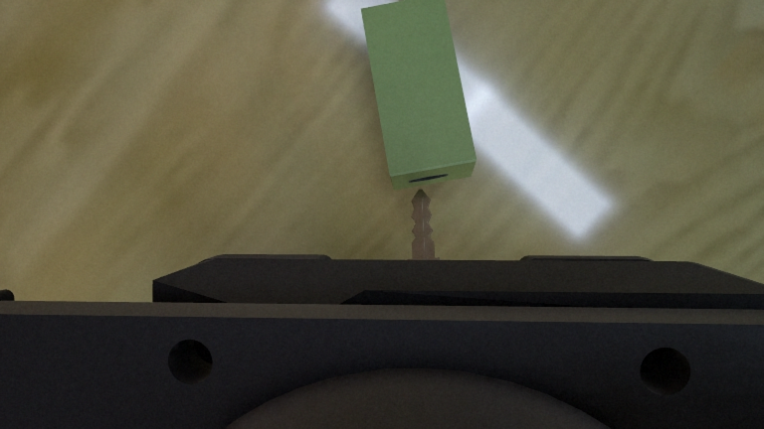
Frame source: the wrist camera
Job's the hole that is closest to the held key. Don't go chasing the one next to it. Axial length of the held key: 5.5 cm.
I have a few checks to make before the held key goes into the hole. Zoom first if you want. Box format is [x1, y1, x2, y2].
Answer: [330, 150, 470, 290]
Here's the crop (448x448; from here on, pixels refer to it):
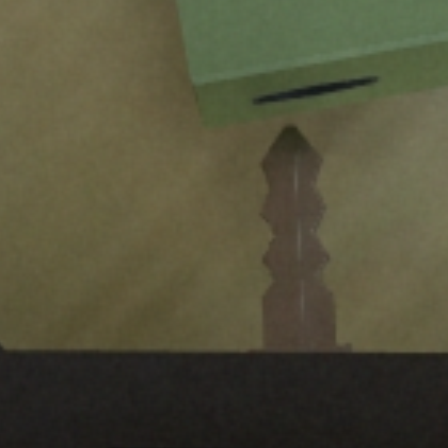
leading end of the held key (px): [289, 127]
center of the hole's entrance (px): [315, 90]
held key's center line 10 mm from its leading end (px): [295, 247]
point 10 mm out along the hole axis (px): [337, 211]
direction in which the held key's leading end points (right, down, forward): [-0.03, -0.96, 0.28]
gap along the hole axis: 2.6 mm
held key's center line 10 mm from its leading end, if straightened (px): [312, 248]

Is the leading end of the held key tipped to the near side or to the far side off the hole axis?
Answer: far side

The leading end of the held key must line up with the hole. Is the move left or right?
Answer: right

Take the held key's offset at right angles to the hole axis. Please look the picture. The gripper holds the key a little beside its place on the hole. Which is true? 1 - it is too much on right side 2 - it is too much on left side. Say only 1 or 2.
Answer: 2

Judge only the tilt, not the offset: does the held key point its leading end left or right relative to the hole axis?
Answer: right

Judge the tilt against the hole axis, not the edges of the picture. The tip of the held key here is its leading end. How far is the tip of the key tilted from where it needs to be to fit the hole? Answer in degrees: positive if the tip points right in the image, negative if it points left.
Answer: +7.2°
